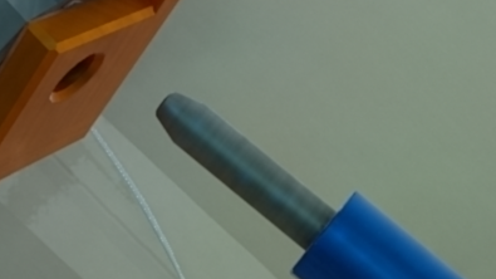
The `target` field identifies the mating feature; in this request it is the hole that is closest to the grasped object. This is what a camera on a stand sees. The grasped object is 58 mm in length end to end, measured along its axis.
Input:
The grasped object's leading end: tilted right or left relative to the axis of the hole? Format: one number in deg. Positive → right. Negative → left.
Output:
-7
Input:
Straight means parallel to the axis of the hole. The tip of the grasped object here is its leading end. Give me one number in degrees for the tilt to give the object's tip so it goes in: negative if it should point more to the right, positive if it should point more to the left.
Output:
-7°
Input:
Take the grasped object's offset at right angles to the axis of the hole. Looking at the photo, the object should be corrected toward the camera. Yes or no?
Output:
Yes
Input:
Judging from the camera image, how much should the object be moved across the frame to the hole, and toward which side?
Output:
5.1 mm toward the left
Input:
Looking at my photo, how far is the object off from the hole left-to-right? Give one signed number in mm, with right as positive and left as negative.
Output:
+5.1 mm
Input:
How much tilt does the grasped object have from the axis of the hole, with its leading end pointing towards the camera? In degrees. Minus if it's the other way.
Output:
4
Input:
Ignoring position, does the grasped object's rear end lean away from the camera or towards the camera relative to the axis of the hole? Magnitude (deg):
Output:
Away, 4 degrees
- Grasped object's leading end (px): (163, 102)
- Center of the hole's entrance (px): (77, 76)
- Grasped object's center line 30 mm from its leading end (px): (358, 261)
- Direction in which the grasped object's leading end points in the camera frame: [-0.78, -0.63, 0.06]
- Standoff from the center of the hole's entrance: 7.7 mm
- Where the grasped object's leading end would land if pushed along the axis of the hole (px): (120, 57)
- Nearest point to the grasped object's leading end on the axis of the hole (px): (122, 123)
